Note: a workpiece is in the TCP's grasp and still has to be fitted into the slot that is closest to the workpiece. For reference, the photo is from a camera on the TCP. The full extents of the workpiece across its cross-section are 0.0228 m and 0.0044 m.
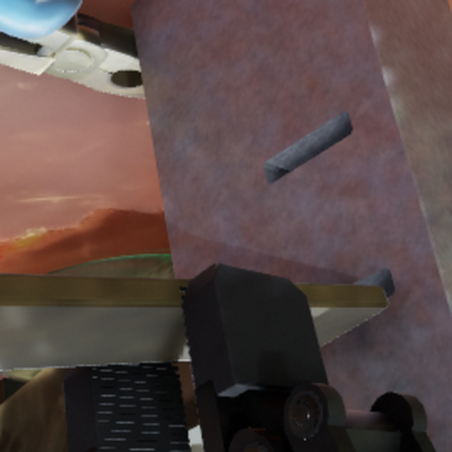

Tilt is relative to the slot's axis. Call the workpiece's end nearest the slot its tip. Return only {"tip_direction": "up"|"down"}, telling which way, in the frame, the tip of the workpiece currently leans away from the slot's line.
{"tip_direction": "up"}
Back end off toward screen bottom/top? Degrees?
Toward screen bottom, 7°
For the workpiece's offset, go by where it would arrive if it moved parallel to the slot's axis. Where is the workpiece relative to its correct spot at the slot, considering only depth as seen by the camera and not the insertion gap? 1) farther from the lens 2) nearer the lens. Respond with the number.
2
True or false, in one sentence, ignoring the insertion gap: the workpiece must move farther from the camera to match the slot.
True, it must move farther from the camera.
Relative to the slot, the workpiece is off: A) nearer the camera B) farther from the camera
A
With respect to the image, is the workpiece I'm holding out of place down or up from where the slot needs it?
down
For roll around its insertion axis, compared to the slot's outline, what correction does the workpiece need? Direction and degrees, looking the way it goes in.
Clockwise 4°
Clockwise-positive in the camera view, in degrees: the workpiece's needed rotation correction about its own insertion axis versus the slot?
4°
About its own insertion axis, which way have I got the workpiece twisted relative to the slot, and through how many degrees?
Counterclockwise, through 4 degrees.
